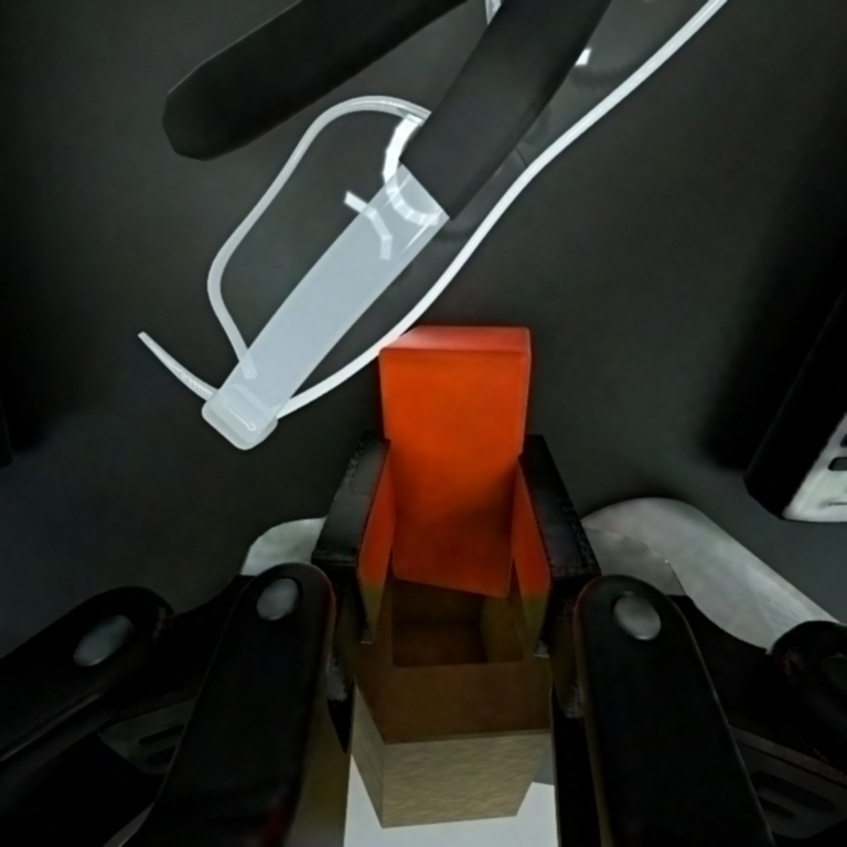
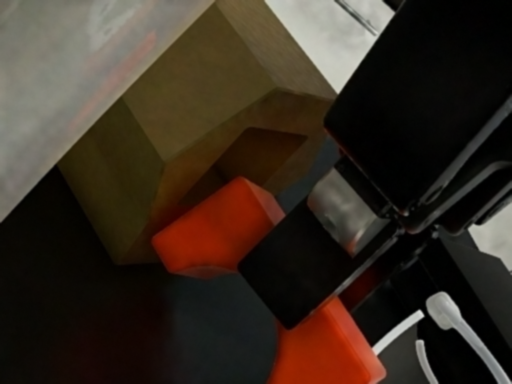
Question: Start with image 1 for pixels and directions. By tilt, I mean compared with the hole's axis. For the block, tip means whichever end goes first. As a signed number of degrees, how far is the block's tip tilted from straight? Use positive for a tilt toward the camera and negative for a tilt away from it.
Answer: +3.1°

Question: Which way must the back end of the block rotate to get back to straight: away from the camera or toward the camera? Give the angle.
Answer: Toward the camera, 3.1°

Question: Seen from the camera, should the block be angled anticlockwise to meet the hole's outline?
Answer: Yes

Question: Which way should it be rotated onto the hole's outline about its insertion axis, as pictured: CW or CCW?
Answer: CCW

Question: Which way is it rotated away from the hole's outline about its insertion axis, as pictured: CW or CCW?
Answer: CW

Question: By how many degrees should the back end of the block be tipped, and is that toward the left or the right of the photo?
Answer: 5.8°, toward the right.

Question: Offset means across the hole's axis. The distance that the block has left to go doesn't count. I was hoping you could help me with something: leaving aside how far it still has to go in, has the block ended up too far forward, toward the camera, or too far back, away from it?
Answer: back

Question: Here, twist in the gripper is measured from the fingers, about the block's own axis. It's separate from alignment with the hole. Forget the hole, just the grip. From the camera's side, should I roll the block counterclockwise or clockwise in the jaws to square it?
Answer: counterclockwise

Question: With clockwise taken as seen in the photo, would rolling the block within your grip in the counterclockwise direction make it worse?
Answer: No
